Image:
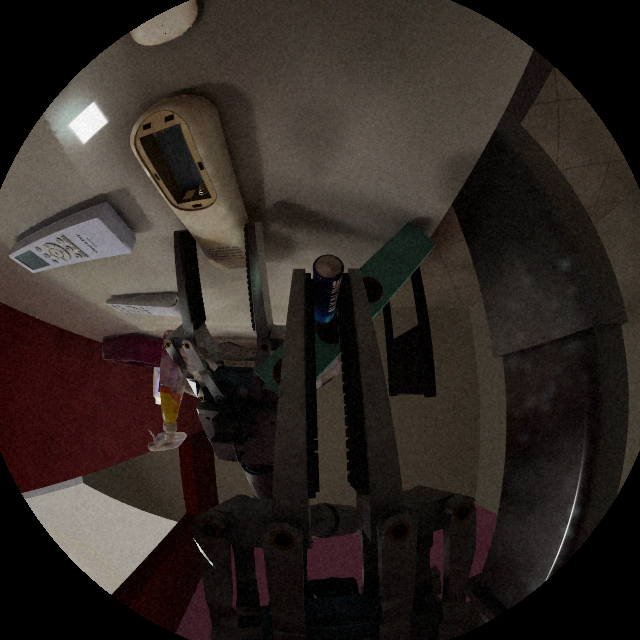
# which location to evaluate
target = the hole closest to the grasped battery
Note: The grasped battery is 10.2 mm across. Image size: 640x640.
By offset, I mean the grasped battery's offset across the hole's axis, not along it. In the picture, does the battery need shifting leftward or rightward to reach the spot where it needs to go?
It needs shifting rightward.
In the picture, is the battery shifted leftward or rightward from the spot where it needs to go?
It's shifted leftward.
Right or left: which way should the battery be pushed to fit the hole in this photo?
It should be pushed to the right.
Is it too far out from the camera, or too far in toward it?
Too far out from the camera, 2 mm.
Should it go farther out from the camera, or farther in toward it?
Farther in toward the camera, 2 mm.
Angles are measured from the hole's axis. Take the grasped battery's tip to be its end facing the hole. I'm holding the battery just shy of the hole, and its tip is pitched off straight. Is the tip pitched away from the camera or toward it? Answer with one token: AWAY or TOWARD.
TOWARD
